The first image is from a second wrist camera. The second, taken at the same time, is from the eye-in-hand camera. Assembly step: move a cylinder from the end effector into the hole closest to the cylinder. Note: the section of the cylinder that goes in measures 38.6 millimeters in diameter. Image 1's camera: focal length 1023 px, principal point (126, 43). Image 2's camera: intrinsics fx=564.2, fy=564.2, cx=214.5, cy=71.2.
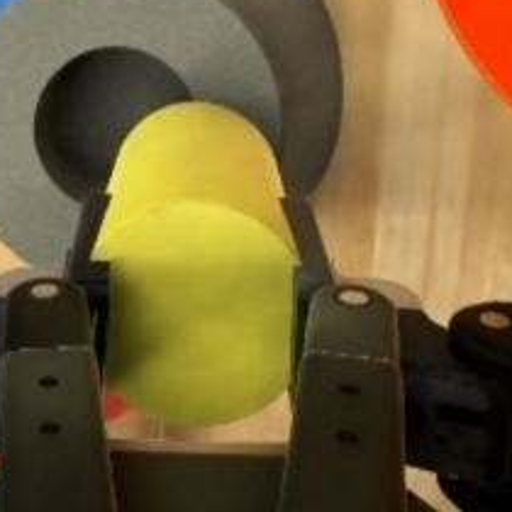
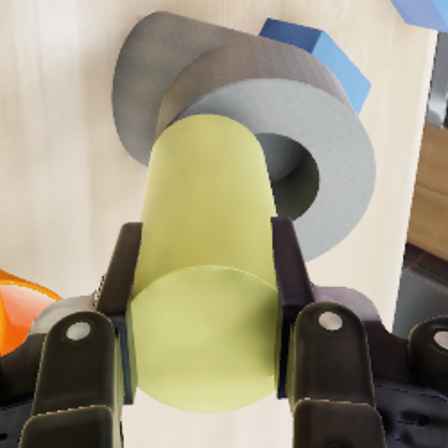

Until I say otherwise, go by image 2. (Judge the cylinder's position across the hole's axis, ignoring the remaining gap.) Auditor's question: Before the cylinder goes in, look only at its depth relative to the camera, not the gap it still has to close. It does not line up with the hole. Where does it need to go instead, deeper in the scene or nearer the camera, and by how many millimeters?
Deeper in the scene, 12 mm

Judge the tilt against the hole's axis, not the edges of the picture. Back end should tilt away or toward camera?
away

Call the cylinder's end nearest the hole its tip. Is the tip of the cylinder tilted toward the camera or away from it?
away

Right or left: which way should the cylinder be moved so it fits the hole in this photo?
right

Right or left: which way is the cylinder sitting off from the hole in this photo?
left
